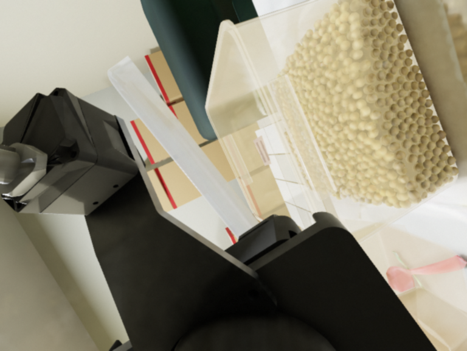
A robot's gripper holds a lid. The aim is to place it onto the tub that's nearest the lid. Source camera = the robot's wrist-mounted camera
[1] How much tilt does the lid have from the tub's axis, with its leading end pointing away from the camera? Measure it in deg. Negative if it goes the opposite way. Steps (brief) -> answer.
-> If it were straight, the lid would be seen about 84° from end-on
It's seen about 90° from end-on
Its back end leans 90 - 84 = 6° away from the camera, so its leading end points toward the camera
So: -6
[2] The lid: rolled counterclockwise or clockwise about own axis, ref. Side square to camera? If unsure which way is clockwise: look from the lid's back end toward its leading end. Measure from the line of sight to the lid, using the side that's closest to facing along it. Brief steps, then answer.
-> Across its leading end, its midline runs from [161, 98] to [270, 237]
Square to the camera, that would run from [162, 100] to [272, 239]
So it's rolled about 3° clockwise
So: clockwise
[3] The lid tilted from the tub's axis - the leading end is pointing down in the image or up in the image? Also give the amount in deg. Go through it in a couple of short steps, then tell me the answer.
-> Leading end at [218, 171]
10 mm back along its center line: [212, 176]
If it were straight, that would be at [211, 174]
The difference has a component of 1.8 px down in the image
At about 0.8 px/mm, that's 1.8 / 0.8 = 2.2 mm
Its back end leans asin(2.2 / 10) = 13° that way, so its leading end points up in the image
So: up, 13°
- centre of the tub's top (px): [246, 160]
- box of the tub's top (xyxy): [204, 5, 343, 278]
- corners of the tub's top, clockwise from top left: [223, 5], [343, 278], [254, 217], [204, 109]
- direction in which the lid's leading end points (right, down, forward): [0.78, -0.62, 0.04]
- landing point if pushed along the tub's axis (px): [245, 158]
